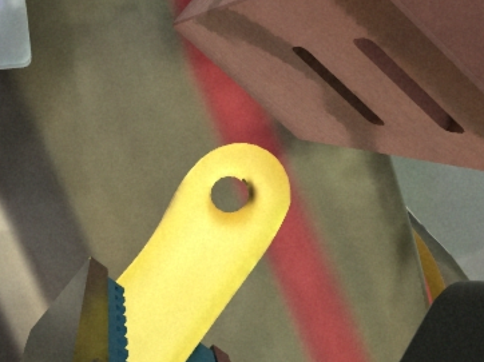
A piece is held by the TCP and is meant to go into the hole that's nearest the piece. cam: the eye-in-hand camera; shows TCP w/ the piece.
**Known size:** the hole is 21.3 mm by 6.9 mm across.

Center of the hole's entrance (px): (338, 86)
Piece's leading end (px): (268, 152)
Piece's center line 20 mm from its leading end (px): (202, 246)
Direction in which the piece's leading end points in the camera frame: [0.57, -0.82, 0.03]
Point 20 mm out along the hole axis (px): (267, 174)
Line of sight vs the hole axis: 76°
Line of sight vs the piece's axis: 82°
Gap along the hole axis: 17 mm
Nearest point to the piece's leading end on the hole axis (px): (278, 161)
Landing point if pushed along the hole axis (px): (329, 76)
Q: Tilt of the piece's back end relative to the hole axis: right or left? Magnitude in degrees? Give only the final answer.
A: 4° right
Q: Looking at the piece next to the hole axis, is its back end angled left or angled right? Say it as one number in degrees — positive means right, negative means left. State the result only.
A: 4
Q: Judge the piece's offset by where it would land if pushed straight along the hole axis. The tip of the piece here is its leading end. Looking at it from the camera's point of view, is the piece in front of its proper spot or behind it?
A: front
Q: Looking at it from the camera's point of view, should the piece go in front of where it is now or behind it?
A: behind
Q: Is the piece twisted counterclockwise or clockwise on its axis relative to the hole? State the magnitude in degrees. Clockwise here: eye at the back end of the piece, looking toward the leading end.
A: 19° counterclockwise
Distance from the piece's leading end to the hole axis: 3 mm
